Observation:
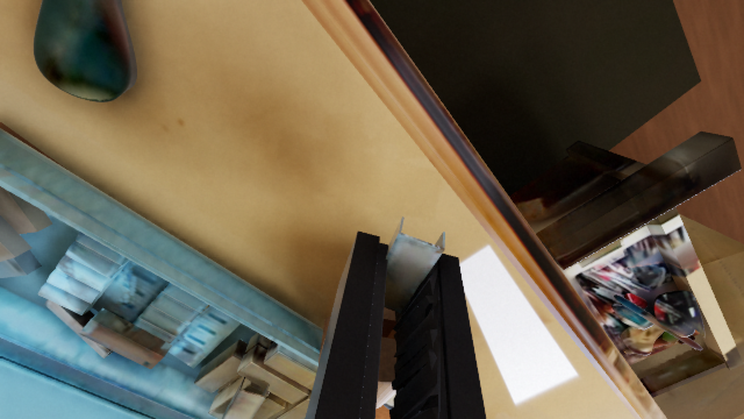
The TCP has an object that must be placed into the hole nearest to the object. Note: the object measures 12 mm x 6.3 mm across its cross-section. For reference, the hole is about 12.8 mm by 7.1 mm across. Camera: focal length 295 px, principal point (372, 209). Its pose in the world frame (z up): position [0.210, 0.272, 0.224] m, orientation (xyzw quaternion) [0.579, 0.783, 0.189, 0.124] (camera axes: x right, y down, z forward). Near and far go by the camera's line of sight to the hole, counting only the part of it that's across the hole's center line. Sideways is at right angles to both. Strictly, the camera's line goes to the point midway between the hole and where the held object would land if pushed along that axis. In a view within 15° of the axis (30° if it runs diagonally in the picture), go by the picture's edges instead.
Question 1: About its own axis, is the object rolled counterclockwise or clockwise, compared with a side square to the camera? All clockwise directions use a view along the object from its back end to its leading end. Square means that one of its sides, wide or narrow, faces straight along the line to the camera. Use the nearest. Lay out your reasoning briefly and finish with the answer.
Across its leading end, its midline runs from (367, 292) to (401, 304)
Square to the camera, that would run from (368, 288) to (400, 308)
So it's rolled about 16° counterclockwise
So: Counterclockwise
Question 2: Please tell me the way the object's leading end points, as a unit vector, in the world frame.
[0.95, 0.03, -0.30]
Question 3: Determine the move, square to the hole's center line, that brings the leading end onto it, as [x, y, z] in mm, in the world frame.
[-0.1, 4.5, 0.4]
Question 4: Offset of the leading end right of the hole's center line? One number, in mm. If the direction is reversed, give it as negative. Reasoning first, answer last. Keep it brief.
Leading end at (384, 298), hole at (382, 327)
Gap along the axis ≈ 18.7 mm
Pushed straight in, it lands at (370, 324)
Its miss has a component of 11.9 px left
Scale that way ≈ 2.78 px/mm
Offset = 11.9 / 2.78 = 4.3 mm
So: -4.3
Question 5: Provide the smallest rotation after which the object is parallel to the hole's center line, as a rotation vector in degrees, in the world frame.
[0, 0, 1]
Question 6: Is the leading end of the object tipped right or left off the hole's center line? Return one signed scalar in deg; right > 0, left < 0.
-1
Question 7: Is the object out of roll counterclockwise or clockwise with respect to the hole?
Clockwise
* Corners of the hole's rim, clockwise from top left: (365, 315), (398, 321), (398, 339), (364, 334)
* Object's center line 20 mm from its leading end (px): (405, 262)
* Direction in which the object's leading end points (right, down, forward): [-0.26, 0.70, 0.66]
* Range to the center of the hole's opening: 11.7 cm
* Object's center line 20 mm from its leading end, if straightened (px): (404, 262)
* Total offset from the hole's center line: 4.6 mm
